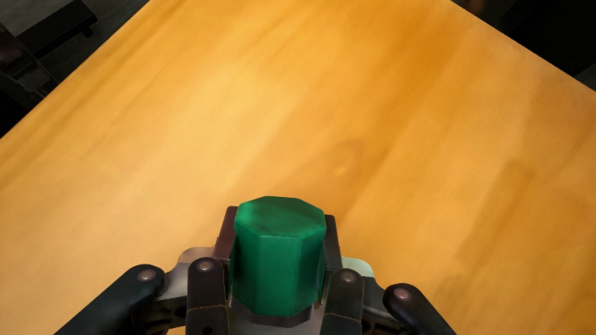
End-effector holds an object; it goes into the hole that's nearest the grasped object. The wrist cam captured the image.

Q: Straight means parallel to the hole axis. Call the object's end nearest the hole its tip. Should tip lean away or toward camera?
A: toward
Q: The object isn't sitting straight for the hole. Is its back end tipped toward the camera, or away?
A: Toward
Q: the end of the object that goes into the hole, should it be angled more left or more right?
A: left
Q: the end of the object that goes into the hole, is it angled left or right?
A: right
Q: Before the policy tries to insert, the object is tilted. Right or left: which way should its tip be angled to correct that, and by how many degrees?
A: Left, 3.1 degrees
